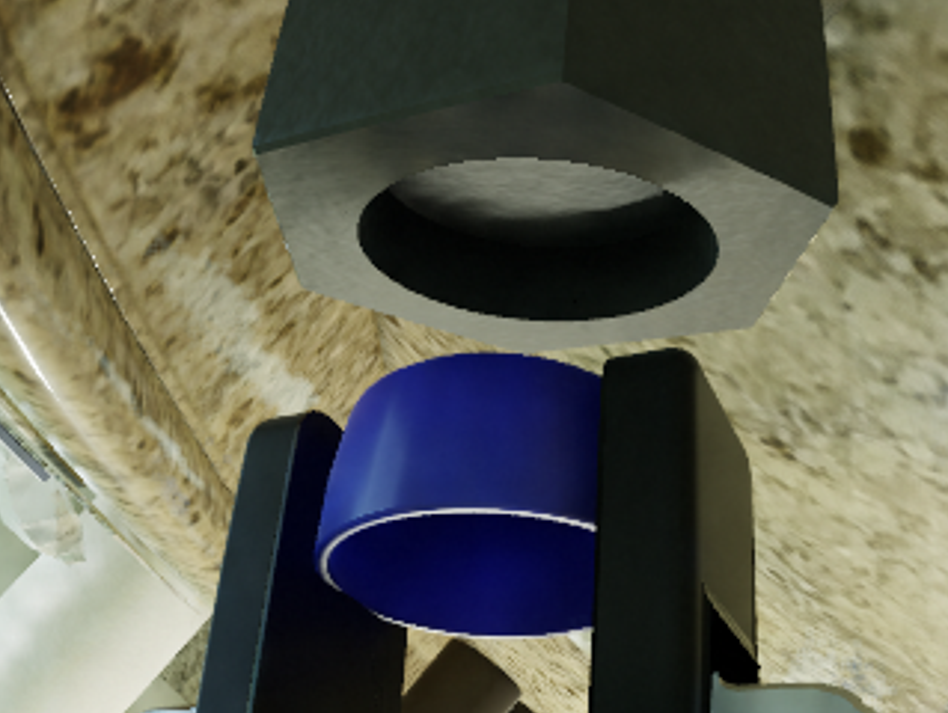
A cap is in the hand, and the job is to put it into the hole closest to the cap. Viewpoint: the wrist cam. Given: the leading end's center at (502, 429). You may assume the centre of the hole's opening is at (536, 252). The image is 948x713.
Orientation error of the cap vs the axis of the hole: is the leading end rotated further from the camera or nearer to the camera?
Further
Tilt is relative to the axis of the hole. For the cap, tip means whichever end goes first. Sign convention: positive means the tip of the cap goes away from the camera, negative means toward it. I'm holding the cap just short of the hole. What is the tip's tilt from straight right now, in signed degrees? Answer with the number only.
14
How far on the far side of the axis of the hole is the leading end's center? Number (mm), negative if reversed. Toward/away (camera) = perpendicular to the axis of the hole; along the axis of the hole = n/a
0.3
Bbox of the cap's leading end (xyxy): [351, 343, 654, 496]
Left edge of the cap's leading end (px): (348, 417)
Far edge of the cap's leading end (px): (498, 496)
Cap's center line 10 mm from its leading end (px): (494, 529)
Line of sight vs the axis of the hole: 64°
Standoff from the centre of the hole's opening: 17.9 mm
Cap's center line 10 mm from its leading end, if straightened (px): (493, 537)
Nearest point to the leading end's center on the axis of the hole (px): (523, 430)
